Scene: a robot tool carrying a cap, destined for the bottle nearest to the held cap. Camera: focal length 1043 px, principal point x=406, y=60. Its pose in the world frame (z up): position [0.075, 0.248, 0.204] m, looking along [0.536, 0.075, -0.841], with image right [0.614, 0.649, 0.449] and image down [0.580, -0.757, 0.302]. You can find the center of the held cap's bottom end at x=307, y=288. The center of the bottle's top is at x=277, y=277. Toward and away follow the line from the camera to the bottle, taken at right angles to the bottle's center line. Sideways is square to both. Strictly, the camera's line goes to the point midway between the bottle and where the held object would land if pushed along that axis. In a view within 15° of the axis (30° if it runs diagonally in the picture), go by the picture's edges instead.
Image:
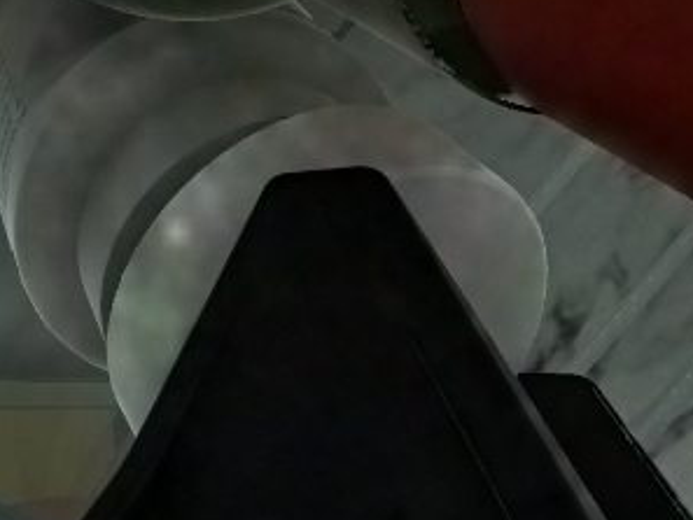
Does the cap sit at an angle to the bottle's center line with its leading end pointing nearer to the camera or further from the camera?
nearer
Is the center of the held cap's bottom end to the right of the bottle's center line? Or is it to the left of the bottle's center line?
right
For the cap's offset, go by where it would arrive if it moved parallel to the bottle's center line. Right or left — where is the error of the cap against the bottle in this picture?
Right
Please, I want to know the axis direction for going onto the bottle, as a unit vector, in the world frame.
[0.00, 0.00, -1.00]
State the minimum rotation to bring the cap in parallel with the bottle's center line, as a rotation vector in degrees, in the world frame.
[-1, -9, 0]
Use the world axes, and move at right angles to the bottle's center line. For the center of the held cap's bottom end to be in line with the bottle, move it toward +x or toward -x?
-x
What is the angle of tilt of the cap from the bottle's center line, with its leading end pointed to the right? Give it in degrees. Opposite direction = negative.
-1
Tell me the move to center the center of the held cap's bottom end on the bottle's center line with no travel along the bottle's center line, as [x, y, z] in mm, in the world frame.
[-0.6, -1.9, 0.0]
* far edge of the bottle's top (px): x=355, y=381
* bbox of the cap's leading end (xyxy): [104, 104, 474, 455]
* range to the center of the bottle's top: 12.6 cm
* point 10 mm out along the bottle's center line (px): x=308, y=321
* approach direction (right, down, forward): [-0.45, -0.30, 0.84]
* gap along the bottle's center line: 5.0 mm
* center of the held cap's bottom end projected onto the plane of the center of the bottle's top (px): x=291, y=267
